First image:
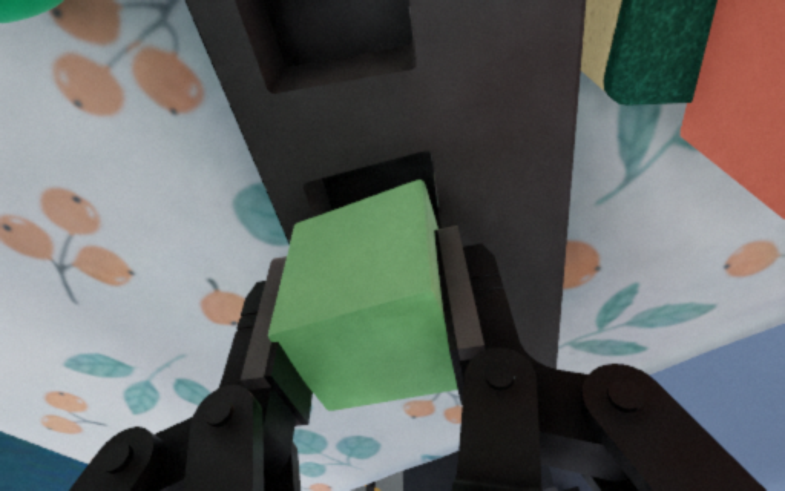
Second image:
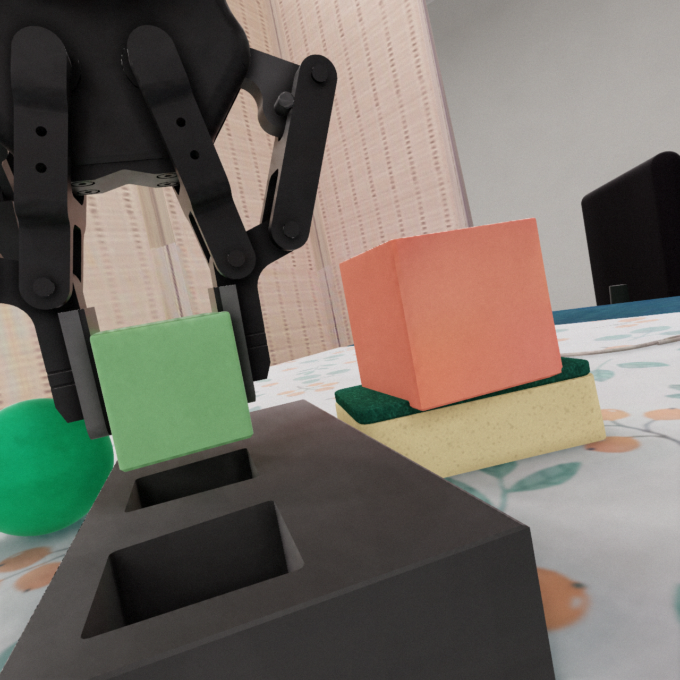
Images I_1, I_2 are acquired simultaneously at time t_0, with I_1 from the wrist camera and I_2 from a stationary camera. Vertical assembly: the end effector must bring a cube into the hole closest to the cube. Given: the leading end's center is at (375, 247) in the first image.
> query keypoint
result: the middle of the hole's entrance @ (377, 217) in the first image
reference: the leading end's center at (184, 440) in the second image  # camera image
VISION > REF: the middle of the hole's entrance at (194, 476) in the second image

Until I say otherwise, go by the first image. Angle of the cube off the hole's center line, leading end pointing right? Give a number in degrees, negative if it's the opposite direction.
-1
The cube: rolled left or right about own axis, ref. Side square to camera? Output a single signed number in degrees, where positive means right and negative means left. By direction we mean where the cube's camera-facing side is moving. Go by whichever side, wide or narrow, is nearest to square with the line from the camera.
-19
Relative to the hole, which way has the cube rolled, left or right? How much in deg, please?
Left, 6°
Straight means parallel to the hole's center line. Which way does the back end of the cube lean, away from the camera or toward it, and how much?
Away from the camera, 2 degrees.
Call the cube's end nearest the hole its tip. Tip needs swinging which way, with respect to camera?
Away from the camera.
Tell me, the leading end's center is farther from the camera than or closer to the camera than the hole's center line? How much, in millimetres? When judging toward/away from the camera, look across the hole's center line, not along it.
Farther, 1.8 mm
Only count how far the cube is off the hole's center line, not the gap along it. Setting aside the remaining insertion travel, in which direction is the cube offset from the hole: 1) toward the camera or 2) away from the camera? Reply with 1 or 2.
2
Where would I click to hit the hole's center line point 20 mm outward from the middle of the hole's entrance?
(376, 259)
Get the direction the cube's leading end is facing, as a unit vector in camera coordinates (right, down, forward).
[-0.02, -0.66, 0.75]
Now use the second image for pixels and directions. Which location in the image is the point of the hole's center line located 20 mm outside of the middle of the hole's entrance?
(181, 415)
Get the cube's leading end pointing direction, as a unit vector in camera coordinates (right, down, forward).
[0.17, 0.98, 0.11]
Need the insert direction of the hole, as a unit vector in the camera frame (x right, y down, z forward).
[0.19, 0.98, 0.07]
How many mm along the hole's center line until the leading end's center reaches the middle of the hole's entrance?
12.4 mm
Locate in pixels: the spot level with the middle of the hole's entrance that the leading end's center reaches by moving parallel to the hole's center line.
(192, 478)
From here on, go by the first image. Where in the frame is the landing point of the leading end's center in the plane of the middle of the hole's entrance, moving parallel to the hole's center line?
(376, 222)
